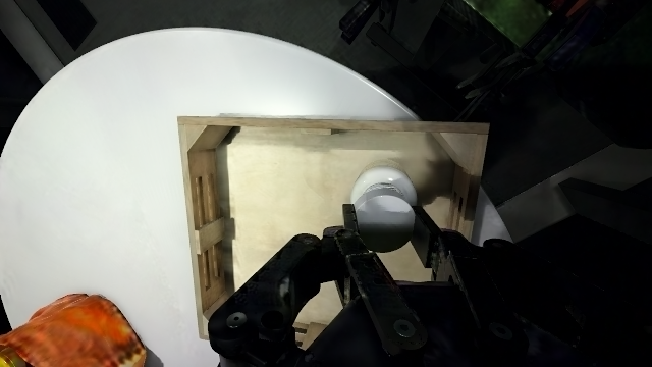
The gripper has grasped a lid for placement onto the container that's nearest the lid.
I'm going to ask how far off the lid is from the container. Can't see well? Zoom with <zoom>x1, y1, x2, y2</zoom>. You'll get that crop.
<zoom>320, 160, 430, 270</zoom>
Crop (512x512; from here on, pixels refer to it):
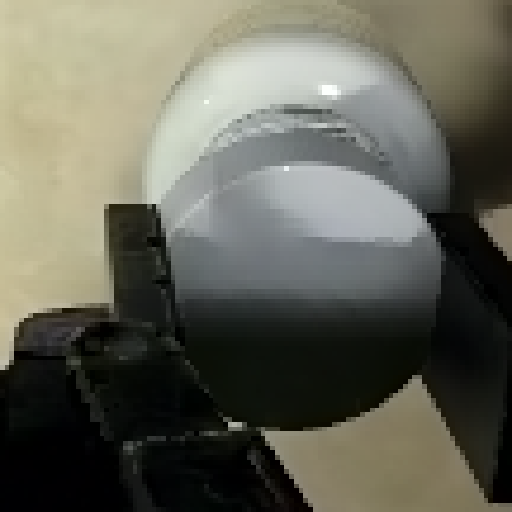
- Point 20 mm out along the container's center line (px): (291, 270)
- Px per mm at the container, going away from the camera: 5.8
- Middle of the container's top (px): (292, 228)
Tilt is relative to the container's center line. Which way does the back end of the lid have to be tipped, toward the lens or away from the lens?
Toward the lens
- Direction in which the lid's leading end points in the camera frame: [0.02, -0.32, 0.95]
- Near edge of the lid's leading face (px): (288, 131)
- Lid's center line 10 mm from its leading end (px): (296, 299)
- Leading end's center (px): (282, 265)
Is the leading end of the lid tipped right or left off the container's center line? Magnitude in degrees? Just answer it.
Left, 11°
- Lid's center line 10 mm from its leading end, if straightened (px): (282, 291)
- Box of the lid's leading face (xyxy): [139, 131, 426, 389]
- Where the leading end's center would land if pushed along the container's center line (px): (284, 202)
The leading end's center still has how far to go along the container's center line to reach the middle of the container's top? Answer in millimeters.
Unclear at this size: probably 28 to 49 mm. A closer look would settle it.
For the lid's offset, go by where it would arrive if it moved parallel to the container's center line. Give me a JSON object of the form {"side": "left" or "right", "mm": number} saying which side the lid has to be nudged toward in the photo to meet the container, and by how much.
{"side": "right", "mm": 1.3}
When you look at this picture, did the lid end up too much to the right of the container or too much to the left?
left
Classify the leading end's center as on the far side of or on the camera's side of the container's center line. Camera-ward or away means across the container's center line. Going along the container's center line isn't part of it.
Camera's side
